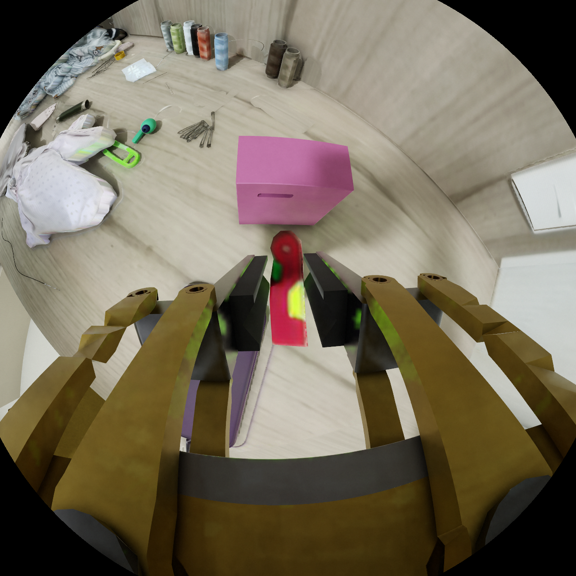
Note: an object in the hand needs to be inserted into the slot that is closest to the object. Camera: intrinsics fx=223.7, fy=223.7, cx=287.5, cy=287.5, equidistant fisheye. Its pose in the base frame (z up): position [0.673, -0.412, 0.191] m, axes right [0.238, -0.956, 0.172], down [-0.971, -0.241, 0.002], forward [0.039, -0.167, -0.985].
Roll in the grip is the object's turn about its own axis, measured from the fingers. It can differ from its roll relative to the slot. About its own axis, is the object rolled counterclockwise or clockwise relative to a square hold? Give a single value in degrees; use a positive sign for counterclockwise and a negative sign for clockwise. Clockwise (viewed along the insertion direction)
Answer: 20.3
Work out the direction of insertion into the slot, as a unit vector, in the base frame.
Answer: [0.96, 0.27, 0.00]
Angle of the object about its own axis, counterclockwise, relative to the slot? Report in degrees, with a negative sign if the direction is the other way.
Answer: 30.4
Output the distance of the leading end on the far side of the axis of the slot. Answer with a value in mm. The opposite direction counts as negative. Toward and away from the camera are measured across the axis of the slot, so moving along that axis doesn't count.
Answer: 7.9
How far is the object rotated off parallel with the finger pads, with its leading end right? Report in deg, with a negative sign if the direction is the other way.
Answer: 0.5
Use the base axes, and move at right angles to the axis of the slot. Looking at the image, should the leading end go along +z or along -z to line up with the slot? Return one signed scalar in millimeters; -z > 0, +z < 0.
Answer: -7.0
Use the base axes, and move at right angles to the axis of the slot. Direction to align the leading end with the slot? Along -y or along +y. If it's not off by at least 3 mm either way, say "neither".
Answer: +y
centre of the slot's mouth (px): [275, 195]
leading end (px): [285, 230]
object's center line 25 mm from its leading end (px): [287, 270]
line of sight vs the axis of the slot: 66.7°
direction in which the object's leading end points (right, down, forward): [-0.04, -1.00, -0.02]
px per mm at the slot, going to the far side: 0.6
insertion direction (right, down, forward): [-0.03, -1.00, -0.01]
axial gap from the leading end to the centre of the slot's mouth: 20.5 mm
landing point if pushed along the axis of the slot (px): [284, 200]
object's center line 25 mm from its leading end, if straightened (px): [286, 270]
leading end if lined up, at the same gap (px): [276, 227]
